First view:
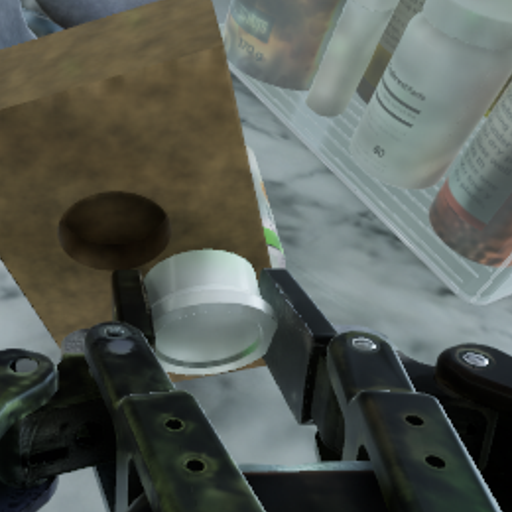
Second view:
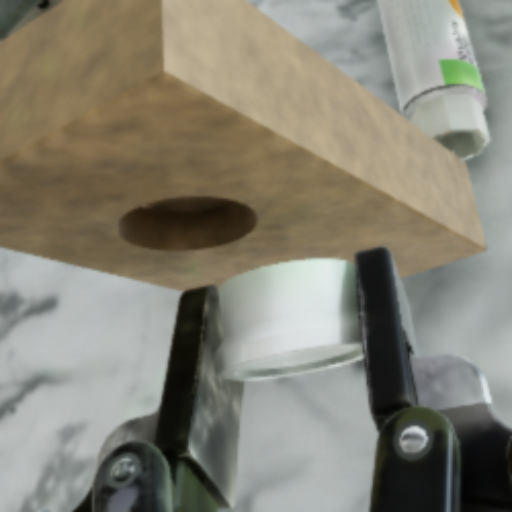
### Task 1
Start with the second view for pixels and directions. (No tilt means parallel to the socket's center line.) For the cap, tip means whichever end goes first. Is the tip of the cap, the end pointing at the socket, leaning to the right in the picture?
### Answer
No
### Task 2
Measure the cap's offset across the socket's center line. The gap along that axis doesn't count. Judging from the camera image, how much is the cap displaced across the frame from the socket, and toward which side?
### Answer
20.2 mm toward the right
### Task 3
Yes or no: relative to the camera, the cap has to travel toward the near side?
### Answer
No
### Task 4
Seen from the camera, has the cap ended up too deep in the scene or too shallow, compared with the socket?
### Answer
Too shallow
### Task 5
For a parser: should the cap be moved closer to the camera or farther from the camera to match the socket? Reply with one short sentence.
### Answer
It should be moved farther from the camera.
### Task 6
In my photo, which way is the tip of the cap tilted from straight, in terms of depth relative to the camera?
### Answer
Toward the camera
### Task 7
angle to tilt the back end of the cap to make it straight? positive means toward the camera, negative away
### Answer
+4°
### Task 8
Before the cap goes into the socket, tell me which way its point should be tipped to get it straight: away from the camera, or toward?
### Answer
Away
